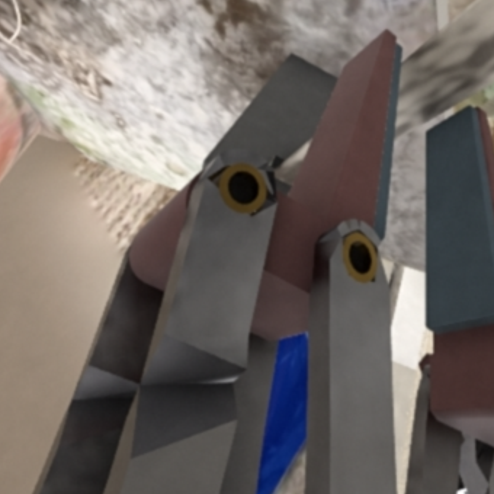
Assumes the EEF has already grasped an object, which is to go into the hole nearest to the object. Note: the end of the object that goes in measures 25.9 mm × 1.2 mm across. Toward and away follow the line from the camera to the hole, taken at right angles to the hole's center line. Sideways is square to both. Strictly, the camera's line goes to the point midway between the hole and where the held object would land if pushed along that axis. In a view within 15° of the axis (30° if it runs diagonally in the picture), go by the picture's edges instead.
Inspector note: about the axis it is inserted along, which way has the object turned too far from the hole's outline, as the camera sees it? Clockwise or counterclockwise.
counterclockwise
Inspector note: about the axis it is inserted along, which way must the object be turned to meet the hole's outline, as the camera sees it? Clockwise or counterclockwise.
clockwise
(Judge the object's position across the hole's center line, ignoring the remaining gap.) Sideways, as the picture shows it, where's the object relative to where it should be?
Too far left
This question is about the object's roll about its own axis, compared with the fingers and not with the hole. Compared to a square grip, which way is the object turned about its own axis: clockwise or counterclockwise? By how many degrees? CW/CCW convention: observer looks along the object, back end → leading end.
20° counterclockwise
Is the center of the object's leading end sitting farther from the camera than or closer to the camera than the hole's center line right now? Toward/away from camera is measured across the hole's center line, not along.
Closer
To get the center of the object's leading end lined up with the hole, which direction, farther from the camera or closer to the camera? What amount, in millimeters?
7 mm farther
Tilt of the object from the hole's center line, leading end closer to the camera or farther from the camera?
Closer
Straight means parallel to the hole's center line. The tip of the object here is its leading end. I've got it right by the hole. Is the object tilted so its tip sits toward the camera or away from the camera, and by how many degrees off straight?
Tip toward the camera, 11°
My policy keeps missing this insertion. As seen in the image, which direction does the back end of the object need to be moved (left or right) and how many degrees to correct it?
Left, 18 degrees
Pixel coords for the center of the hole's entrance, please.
[301, 176]
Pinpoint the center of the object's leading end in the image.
[290, 183]
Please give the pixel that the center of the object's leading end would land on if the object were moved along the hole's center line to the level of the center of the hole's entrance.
[288, 186]
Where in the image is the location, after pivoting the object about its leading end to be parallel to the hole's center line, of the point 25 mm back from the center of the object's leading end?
[304, 156]
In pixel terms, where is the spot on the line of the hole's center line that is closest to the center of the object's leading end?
[303, 174]
